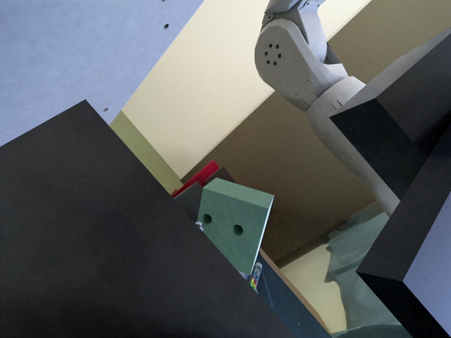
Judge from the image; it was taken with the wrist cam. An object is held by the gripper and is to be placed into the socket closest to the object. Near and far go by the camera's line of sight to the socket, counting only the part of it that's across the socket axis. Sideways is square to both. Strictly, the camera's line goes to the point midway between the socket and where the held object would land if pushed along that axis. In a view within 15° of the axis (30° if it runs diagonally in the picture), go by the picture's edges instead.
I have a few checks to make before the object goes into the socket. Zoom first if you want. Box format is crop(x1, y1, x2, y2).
crop(150, 160, 250, 260)
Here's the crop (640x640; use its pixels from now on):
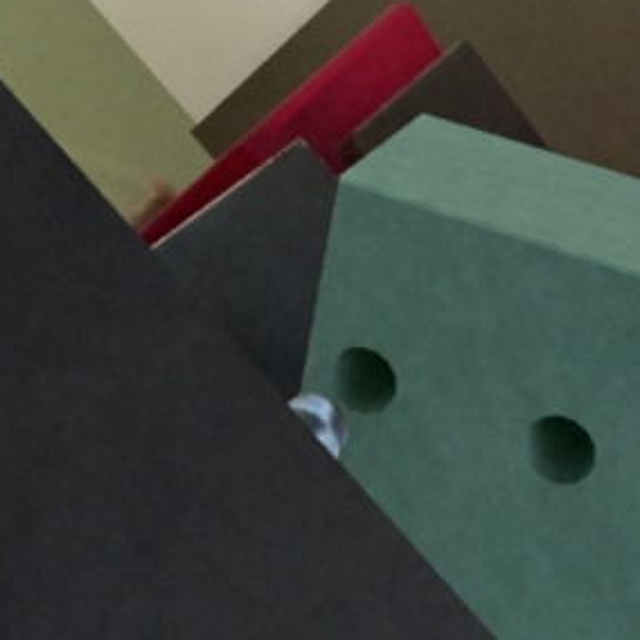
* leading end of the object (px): (314, 426)
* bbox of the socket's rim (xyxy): [329, 346, 396, 414]

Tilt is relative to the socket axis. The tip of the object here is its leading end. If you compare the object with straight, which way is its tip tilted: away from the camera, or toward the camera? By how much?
Away from the camera, 14.8 degrees

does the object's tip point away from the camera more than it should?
yes
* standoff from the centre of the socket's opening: 29.4 mm

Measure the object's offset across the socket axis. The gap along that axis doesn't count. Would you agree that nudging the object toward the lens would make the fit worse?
Yes
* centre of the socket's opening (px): (362, 380)
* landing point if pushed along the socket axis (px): (383, 351)
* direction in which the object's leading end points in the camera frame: [0.08, -0.10, 0.99]
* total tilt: 15.6°
